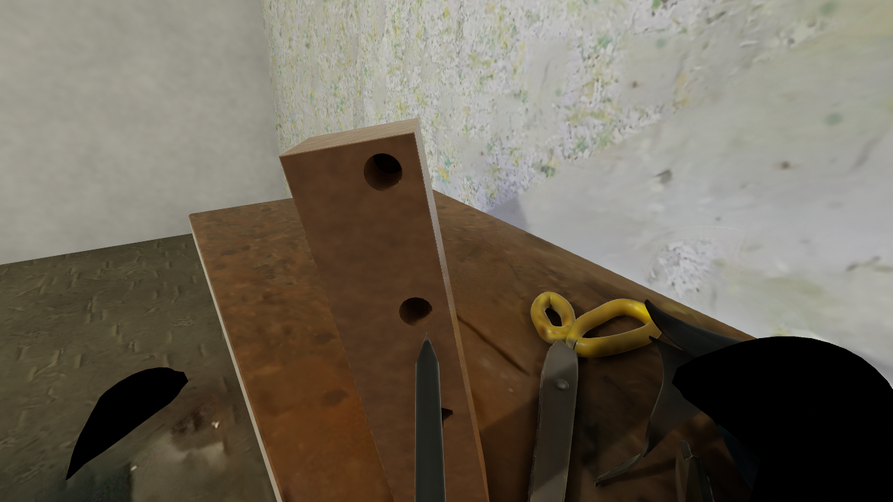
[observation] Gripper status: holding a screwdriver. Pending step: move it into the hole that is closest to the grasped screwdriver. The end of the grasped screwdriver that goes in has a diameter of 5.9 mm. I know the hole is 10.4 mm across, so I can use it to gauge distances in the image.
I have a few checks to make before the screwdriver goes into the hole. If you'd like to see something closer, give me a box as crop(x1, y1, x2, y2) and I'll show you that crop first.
crop(350, 240, 540, 430)
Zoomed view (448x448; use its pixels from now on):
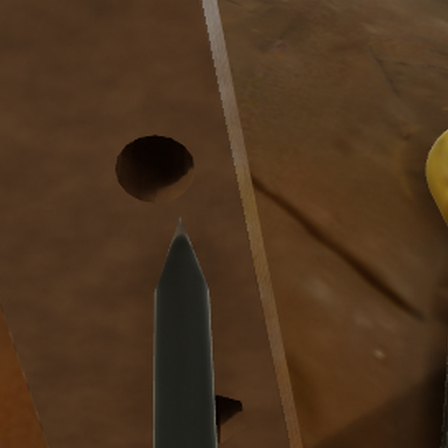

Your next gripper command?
Swing the screwdriver's back end 3° to the left and 8° toward the viewer, pivoting on its leading end. Move the screwdriver 3.5 mm to the left and 1.8 mm away from the viewer. Then guide it straight in.
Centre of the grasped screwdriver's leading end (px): (180, 216)
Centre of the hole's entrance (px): (155, 169)
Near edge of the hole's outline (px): (157, 135)
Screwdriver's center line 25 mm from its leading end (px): (185, 392)
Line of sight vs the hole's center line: 32°
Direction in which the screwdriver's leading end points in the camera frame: [-0.06, -0.54, 0.84]
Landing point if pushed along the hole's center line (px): (182, 159)
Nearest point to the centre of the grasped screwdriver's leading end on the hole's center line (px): (150, 227)
